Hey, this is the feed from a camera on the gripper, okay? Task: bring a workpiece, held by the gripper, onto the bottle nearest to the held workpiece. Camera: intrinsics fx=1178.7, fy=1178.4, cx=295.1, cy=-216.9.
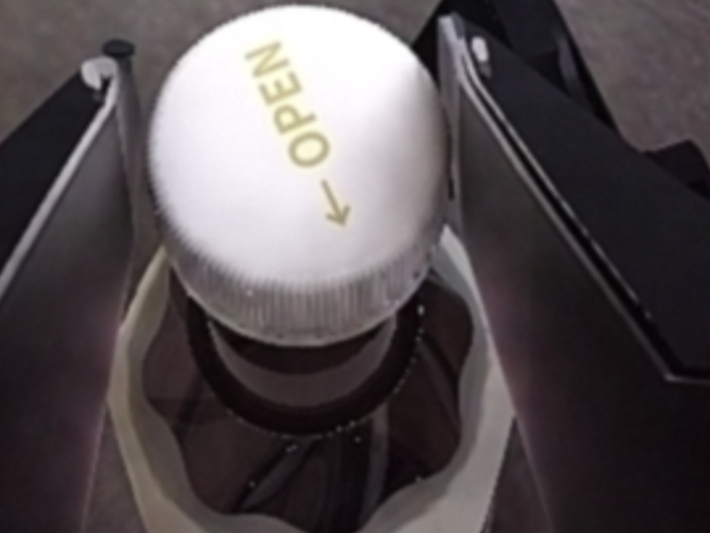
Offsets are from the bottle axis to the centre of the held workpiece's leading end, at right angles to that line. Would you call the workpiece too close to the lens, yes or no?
Yes

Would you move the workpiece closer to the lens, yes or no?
No

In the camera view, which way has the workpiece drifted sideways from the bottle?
To the right

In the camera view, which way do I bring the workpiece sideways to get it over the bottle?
To the left

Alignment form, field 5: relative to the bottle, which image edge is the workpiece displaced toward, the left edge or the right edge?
Right edge
